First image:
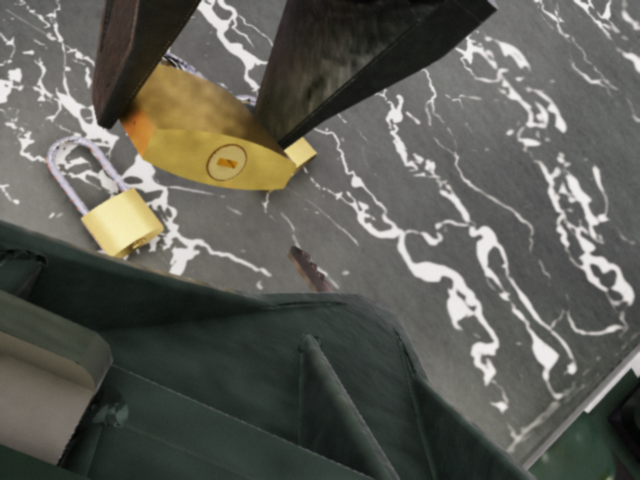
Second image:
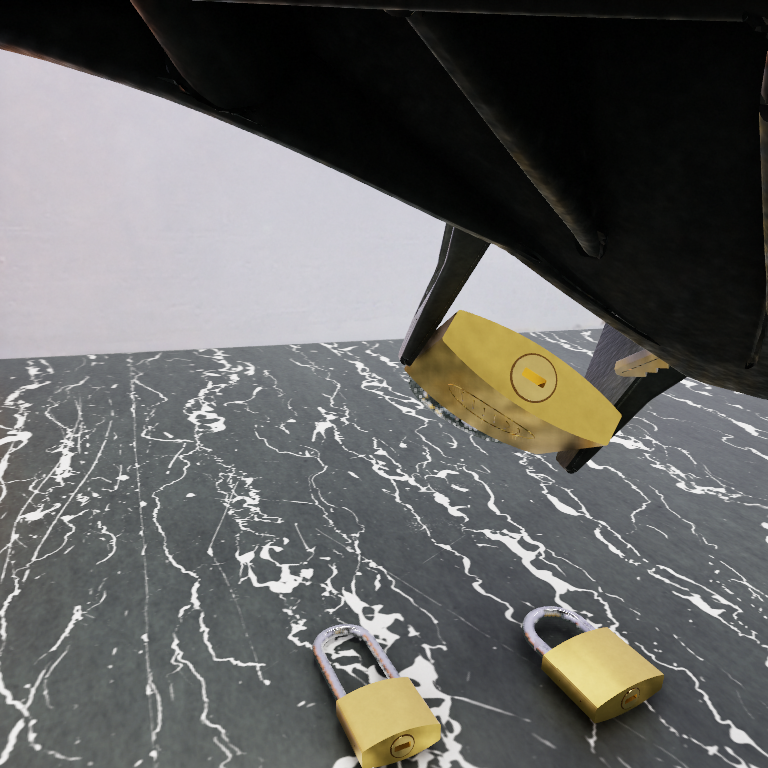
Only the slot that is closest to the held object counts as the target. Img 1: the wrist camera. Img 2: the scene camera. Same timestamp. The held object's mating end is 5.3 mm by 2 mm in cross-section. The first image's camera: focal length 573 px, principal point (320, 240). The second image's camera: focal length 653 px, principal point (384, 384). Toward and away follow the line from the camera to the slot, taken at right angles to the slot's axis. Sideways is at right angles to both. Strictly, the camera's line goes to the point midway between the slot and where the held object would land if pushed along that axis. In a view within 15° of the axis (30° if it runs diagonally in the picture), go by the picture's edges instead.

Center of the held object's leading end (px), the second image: (619, 370)
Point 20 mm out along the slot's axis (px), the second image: (575, 362)
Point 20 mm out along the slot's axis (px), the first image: (260, 207)
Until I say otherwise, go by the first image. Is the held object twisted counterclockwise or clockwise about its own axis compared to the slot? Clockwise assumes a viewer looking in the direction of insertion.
Counterclockwise
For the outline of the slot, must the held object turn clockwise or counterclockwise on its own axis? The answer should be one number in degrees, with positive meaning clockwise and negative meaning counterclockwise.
14
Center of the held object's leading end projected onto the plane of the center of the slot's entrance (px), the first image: (234, 172)
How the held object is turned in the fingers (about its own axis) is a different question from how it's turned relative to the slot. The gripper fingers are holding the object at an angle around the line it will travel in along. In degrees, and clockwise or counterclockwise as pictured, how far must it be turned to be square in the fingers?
15 degrees, clockwise
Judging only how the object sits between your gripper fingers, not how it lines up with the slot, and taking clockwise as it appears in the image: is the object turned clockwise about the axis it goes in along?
No
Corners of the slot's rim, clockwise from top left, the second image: (525, 366), (547, 380), (543, 389), (521, 375)
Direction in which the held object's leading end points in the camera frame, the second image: [-0.17, 0.18, 0.97]
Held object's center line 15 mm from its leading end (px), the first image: (321, 289)
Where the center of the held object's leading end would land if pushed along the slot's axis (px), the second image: (542, 394)
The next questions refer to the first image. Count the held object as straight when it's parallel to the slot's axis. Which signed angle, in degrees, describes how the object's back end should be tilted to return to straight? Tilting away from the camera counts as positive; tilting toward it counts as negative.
+2°
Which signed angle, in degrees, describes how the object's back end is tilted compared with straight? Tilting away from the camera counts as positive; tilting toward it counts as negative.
-2°
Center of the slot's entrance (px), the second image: (534, 377)
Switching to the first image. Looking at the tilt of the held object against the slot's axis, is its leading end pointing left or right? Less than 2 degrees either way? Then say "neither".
neither
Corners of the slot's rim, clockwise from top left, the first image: (219, 157), (238, 161), (234, 168), (215, 164)
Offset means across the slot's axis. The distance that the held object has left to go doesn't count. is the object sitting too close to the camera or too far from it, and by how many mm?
too far from the camera, 4.5 mm
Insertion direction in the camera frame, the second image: [-0.21, 0.15, 0.97]
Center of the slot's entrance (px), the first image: (227, 163)
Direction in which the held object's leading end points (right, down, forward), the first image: [-0.49, -0.62, 0.61]
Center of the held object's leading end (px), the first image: (291, 248)
